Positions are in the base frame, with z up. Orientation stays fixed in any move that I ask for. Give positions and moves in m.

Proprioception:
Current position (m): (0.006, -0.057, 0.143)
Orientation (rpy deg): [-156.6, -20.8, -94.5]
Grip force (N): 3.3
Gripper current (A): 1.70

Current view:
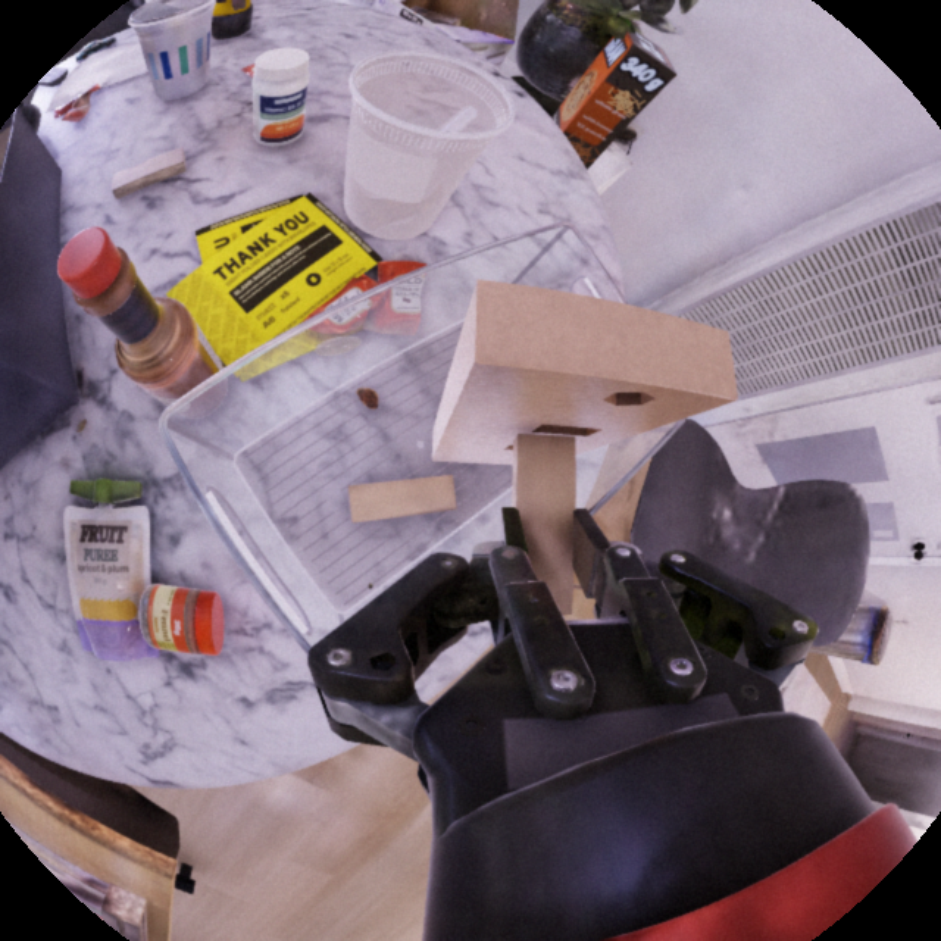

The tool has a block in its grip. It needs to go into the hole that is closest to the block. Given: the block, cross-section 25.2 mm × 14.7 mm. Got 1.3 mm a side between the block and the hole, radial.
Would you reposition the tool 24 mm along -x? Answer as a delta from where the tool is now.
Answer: (-0.024, 0.000, 0.000)
